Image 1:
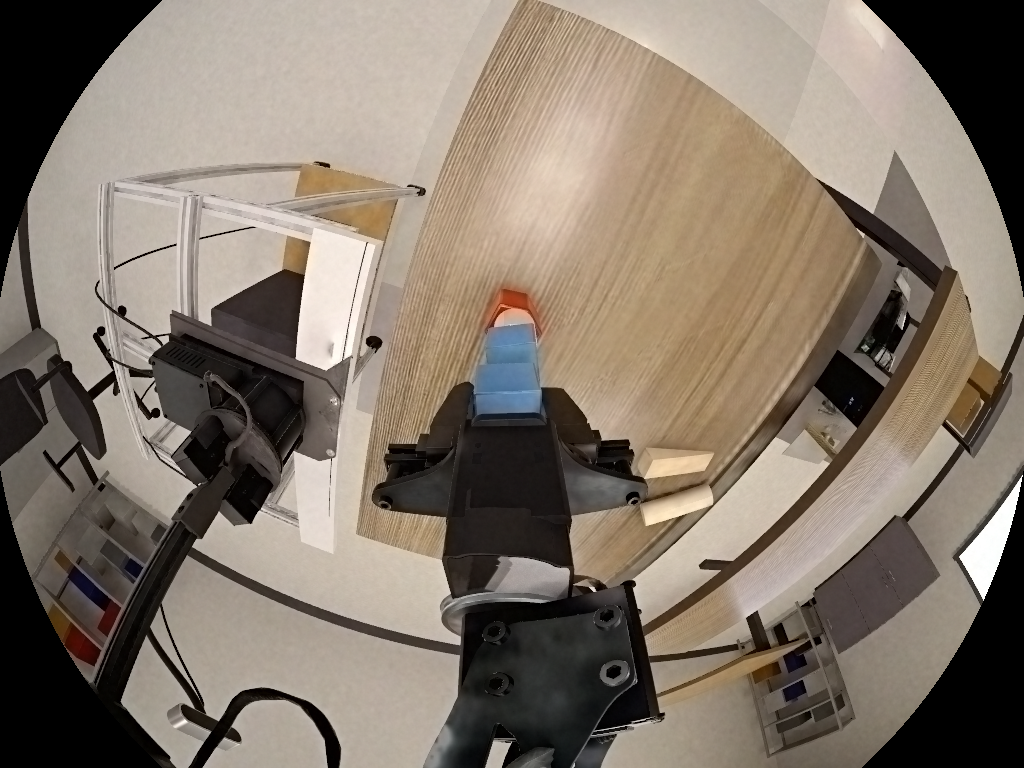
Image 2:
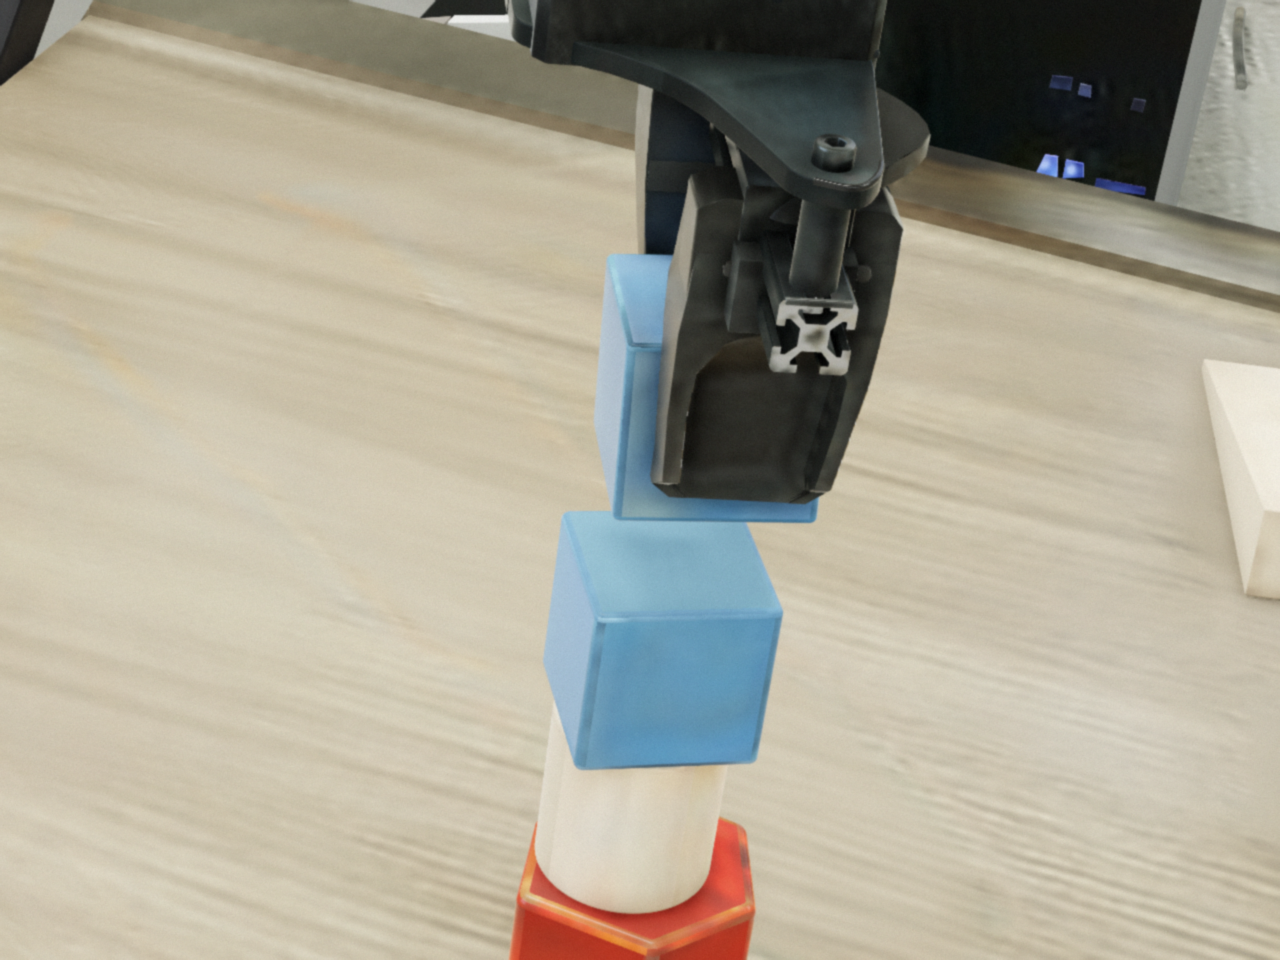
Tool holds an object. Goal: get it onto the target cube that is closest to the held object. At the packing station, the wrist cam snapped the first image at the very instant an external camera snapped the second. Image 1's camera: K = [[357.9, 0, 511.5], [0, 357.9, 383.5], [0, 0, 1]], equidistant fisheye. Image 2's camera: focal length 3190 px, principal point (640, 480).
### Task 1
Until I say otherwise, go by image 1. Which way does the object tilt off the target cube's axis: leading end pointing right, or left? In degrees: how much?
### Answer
3.2° left
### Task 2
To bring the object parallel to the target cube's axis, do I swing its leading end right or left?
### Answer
Right
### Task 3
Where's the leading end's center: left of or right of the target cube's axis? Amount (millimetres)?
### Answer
3.6 mm left
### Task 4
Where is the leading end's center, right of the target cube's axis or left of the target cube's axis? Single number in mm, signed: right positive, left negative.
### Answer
-3.6
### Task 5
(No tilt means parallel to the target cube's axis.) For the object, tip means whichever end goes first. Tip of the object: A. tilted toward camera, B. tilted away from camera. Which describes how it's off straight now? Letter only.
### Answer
B
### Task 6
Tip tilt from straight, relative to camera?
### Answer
2.3° away from the camera.
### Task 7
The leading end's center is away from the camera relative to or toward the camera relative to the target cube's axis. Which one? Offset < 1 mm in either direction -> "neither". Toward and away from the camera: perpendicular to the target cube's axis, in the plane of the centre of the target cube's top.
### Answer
Away
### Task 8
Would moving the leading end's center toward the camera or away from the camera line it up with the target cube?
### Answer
Toward
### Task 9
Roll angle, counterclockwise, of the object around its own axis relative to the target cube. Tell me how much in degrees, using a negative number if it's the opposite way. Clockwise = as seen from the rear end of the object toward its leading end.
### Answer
-6.5
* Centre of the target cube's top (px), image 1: (513, 368)
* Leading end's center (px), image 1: (506, 388)
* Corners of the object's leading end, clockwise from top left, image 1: (475, 363), (535, 361), (534, 412), (479, 414)
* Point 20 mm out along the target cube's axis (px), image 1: (513, 387)
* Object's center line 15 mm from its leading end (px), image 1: (507, 404)
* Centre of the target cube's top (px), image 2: (671, 559)
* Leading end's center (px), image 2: (702, 472)
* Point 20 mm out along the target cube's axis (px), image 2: (688, 449)
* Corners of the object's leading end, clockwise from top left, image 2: (592, 421), (788, 424), (817, 525), (611, 523)
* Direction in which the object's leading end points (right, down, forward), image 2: [-0.08, 0.86, 0.50]
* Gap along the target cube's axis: 18.5 mm
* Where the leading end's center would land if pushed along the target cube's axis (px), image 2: (686, 573)
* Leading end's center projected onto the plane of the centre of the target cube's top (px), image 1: (507, 371)
